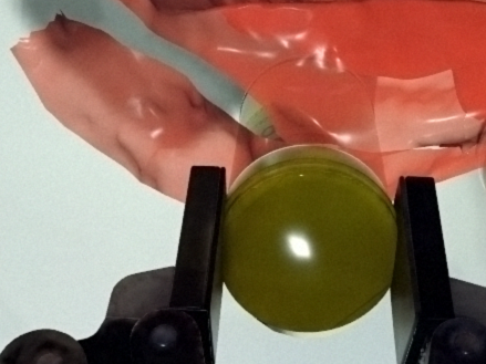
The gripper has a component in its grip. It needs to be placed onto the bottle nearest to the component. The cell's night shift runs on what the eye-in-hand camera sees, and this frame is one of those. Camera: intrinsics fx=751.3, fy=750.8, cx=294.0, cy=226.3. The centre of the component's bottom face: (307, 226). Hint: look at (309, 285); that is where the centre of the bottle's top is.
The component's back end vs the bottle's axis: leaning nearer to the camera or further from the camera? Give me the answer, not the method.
nearer
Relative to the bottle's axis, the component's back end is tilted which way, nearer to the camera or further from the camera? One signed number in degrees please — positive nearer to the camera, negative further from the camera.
+8
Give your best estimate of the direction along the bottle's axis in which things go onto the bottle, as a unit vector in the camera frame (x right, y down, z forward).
[0.01, -0.54, 0.84]
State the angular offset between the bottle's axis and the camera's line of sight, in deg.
37 degrees
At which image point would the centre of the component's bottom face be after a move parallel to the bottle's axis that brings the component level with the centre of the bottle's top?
(306, 205)
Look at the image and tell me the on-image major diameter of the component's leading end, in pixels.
173 px
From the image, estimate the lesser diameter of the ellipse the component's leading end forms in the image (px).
156 px
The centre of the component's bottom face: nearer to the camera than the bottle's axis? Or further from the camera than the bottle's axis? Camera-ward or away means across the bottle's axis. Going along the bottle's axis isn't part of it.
nearer
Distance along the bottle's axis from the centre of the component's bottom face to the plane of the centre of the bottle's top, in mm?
9 mm
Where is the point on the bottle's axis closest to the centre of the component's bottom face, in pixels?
(309, 308)
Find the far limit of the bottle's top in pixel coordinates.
(309, 338)
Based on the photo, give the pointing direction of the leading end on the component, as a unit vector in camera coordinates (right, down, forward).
[-0.01, -0.42, 0.91]
